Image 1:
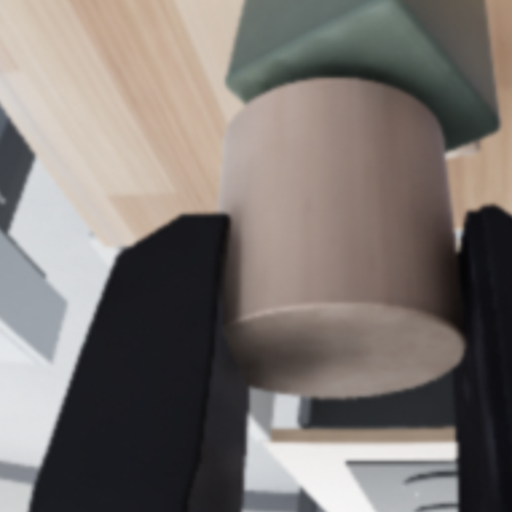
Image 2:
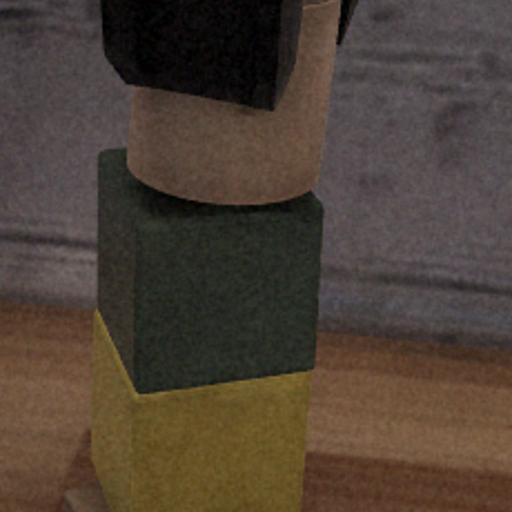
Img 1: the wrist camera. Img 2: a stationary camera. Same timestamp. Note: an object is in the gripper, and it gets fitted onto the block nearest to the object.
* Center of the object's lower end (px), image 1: (333, 150)
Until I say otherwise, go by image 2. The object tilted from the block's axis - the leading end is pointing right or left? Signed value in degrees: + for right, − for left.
-3
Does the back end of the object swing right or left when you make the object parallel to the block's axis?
Left
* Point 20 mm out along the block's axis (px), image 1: (361, 246)
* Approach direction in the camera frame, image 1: [0.07, -0.74, 0.67]
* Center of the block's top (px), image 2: (208, 174)
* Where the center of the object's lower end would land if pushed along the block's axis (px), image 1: (334, 129)
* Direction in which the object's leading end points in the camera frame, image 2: [-0.11, 0.96, 0.27]
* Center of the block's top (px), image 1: (366, 112)
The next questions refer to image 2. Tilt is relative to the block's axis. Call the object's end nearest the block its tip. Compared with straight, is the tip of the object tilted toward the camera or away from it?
The tip is tilted 3° toward the camera.
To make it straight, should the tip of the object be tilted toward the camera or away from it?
The tip should be tilted 3° away from the camera.
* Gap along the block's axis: 3.6 mm
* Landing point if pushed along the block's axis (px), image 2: (222, 189)
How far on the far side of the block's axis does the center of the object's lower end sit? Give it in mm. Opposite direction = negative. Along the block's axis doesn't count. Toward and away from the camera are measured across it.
-5.0
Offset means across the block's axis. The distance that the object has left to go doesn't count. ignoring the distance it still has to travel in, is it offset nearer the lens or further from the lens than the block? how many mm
nearer the lens, 5.0 mm
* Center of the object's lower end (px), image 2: (223, 166)
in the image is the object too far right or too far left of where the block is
too far right
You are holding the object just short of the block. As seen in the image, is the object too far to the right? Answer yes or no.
Yes
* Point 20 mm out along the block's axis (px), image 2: (213, 48)
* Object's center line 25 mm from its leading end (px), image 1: (336, 330)
